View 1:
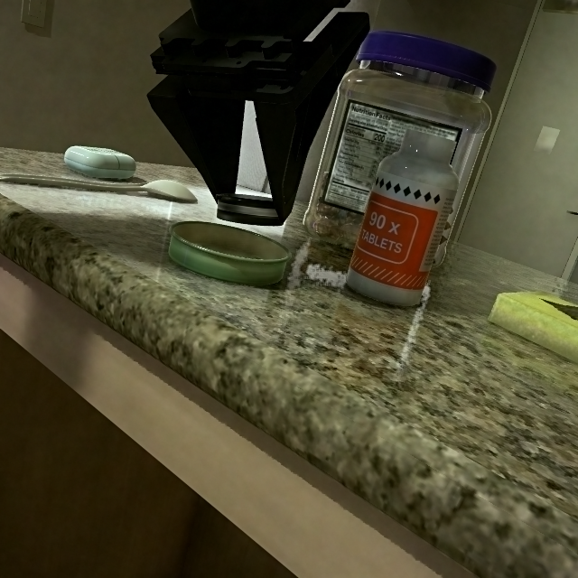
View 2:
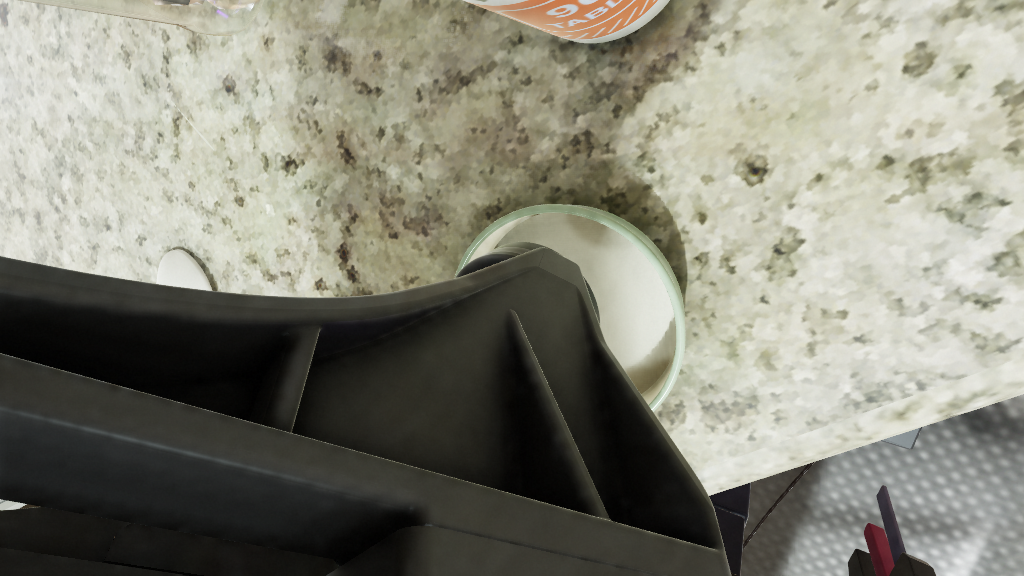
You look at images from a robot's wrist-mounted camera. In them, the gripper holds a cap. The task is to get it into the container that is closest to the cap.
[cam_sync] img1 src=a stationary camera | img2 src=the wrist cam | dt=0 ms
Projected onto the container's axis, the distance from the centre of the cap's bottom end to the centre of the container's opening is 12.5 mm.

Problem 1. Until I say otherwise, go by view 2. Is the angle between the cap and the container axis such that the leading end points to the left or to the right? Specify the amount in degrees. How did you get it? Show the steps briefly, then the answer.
Leading end at (533, 311)
10 mm back along its center line: (514, 325)
If it were straight, that would be at (518, 322)
The difference has a component of 4.1 px to the left
At about 3.54 px/mm, that's 4.1 / 3.54 = 1.2 mm
Its back end leans asin(1.2 / 10) = 7° that way, so its leading end points to the right
=> 7 degrees right
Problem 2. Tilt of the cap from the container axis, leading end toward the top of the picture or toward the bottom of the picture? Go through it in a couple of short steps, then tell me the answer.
Leading end at (533, 311)
10 mm back along its center line: (514, 325)
If it were straight, that would be at (518, 322)
The difference has a component of 3.6 px toward the bottom of the picture
At about 3.58 px/mm, that's 3.6 / 3.58 = 1.0 mm
Its back end leans asin(1.0 / 10) = 6° that way, so its leading end points toward the top of the picture
=> Up
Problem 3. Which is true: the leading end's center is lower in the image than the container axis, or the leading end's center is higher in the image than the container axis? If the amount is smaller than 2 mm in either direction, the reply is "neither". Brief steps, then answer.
Leading end at (533, 311), container at (556, 328)
Gap along the axis ≈ 12.5 mm
Pushed straight in, it lands at (548, 298)
Its miss has a component of 28.8 px toward the top of the picture
Scale that way ≈ 3.17 px/mm
Offset = 28.8 / 3.17 = 9.1 mm
=> Higher
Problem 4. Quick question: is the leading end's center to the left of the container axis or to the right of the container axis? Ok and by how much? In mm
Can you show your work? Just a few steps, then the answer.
Leading end at (533, 311), container at (556, 328)
Gap along the axis ≈ 12.5 mm
Pushed straight in, it lands at (548, 298)
Its miss has a component of 8.4 px to the left
Scale that way ≈ 3.19 px/mm
Offset = 8.4 / 3.19 = 2.6 mm
=> 2.6 mm left
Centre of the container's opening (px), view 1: (231, 239)
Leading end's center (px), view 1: (250, 221)
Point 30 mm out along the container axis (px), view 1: (242, 190)
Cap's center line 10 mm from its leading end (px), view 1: (251, 204)
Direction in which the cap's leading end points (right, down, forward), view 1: [-0.12, 0.97, 0.22]
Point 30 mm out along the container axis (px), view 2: (516, 367)
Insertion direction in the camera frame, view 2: [0.41, -0.26, 0.87]
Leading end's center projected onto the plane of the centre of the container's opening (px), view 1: (245, 240)
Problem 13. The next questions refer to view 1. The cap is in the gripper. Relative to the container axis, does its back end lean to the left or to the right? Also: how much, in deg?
7 degrees left
